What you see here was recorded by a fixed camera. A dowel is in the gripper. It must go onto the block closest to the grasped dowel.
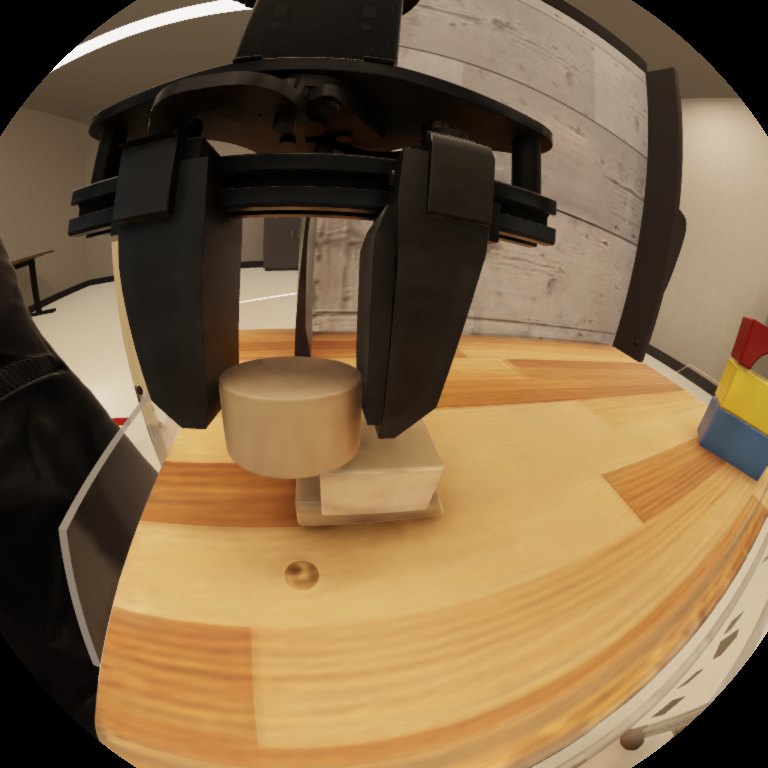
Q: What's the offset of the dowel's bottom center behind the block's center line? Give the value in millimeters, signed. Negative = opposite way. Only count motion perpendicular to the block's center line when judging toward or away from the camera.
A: -16.3
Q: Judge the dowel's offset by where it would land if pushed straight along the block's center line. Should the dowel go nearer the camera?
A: No
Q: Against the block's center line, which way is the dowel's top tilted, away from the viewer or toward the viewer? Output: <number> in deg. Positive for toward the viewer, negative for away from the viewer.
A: -10.3
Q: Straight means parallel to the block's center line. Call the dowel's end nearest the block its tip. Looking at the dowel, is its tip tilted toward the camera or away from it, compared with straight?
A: toward
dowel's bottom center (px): [293, 441]
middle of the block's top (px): [375, 431]
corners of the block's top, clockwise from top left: [320, 402], [416, 401], [445, 467], [318, 472]
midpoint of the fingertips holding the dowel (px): [291, 415]
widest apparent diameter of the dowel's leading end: 133 px
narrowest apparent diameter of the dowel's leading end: 65 px
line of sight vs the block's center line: 53.3°
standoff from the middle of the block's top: 9.3 mm
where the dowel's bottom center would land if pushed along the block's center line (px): [296, 474]
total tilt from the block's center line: 10.3°
